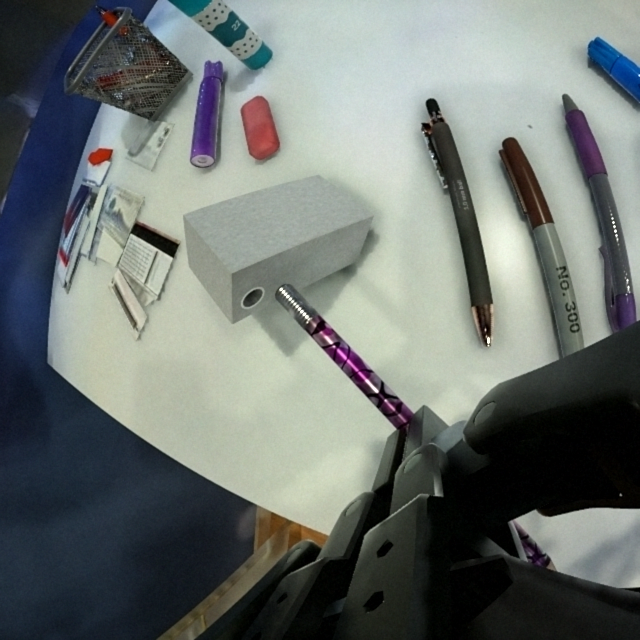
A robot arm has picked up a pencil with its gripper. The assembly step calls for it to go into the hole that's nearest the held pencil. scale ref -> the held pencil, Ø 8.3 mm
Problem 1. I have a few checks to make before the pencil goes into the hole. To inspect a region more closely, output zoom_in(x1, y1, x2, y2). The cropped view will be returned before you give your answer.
zoom_in(200, 220, 330, 350)
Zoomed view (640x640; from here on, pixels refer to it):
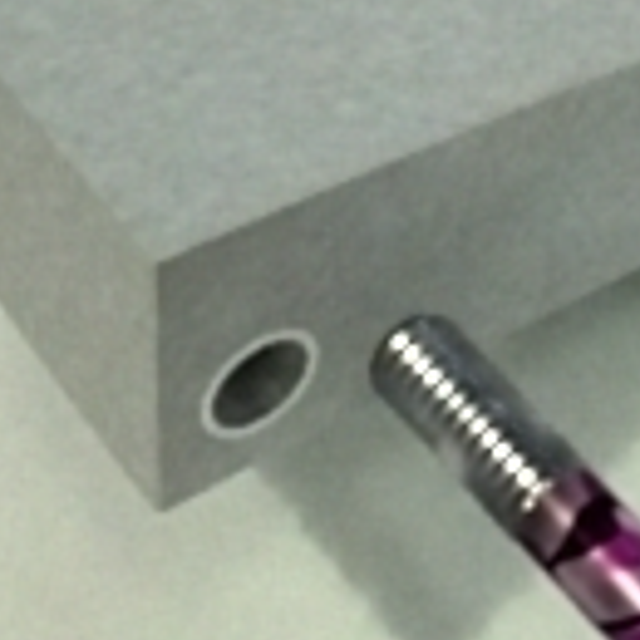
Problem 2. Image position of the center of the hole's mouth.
(260, 384)
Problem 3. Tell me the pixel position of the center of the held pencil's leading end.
(405, 347)
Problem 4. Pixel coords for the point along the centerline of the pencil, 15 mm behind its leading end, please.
(524, 475)
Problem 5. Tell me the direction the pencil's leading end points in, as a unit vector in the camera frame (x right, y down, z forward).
[-0.64, -0.68, 0.35]
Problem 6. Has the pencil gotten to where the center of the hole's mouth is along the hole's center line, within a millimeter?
No
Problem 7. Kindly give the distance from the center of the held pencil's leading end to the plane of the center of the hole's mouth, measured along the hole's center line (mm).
8.3
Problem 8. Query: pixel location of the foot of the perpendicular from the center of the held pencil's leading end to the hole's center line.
(317, 451)
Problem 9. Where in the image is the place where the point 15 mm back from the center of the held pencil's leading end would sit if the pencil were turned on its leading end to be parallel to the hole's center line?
(525, 474)
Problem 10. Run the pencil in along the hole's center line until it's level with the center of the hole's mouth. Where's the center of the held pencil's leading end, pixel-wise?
(344, 282)
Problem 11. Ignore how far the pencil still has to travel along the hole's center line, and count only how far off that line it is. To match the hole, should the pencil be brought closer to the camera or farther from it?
Farther
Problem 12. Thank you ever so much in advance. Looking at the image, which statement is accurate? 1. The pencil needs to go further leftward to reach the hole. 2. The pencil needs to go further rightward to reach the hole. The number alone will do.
1
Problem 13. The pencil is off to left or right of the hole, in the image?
Right
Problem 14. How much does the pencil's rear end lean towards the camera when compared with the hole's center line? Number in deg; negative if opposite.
0.0
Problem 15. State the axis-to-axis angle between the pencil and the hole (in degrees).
0.2
